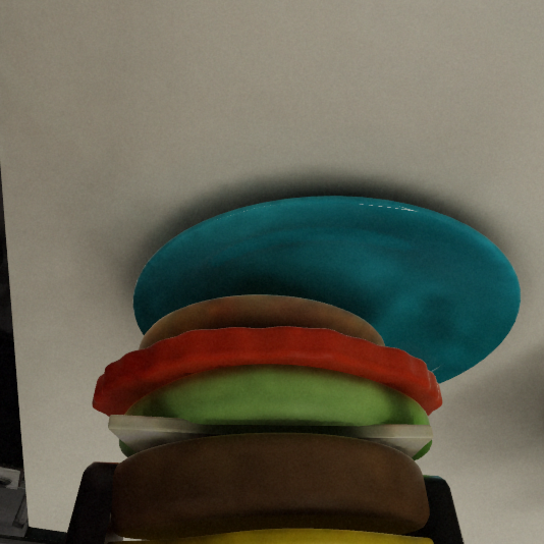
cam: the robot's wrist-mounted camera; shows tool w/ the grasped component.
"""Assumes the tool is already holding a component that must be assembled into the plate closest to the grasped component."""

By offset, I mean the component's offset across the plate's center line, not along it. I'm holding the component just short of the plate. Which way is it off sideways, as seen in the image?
Left.
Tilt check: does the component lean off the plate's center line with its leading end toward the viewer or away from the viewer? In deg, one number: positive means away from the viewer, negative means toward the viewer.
-6
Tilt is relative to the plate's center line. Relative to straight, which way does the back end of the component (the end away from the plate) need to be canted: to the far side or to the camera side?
Camera side
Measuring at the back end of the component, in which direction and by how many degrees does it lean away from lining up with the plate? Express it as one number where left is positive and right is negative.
-5°
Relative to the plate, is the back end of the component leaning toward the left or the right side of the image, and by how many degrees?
Toward the right side, 5 degrees
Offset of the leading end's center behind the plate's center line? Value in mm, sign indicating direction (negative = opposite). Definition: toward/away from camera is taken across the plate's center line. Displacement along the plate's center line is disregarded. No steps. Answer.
-3.0
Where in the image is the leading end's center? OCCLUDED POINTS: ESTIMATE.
[262, 344]
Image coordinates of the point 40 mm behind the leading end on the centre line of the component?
[261, 529]
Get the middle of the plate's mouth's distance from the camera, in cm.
13.3 cm
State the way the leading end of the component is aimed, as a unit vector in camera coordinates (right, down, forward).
[-0.01, -0.80, 0.59]
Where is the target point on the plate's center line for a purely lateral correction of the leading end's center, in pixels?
[324, 354]
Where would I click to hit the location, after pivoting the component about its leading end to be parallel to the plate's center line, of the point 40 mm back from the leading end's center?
[244, 526]
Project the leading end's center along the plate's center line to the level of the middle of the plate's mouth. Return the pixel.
[265, 317]
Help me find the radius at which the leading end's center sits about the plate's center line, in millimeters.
16.4 mm
